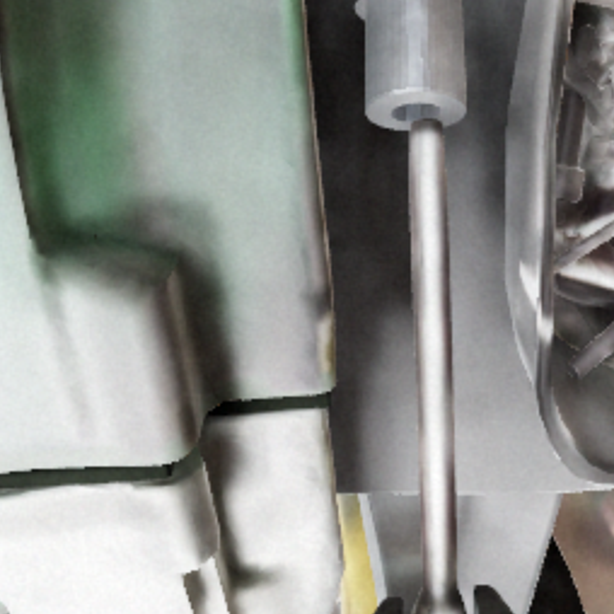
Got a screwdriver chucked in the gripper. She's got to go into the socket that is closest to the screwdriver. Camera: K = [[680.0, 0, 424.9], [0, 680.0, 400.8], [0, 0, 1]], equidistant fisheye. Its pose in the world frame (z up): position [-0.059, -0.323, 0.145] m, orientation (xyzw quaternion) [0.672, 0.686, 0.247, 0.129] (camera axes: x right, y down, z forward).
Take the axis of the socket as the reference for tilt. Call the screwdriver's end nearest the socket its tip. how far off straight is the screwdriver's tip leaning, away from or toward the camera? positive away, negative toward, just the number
-8°

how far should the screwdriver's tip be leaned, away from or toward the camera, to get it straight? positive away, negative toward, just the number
+8°

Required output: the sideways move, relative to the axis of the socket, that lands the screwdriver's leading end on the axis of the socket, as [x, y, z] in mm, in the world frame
[-0.8, -1.8, 1.3]
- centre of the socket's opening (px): x=415, y=112
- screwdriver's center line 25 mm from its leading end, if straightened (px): x=430, y=279
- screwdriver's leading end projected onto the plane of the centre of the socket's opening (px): x=426, y=117
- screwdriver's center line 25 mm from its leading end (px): x=430, y=282

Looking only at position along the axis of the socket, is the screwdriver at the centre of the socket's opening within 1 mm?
yes

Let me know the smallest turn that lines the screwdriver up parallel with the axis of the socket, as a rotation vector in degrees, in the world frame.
[1, -7, -1]

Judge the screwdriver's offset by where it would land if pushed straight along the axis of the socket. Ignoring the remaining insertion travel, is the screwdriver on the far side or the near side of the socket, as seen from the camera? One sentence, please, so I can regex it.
It is on the far side.
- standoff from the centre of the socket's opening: 1 mm
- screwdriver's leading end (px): x=426, y=120
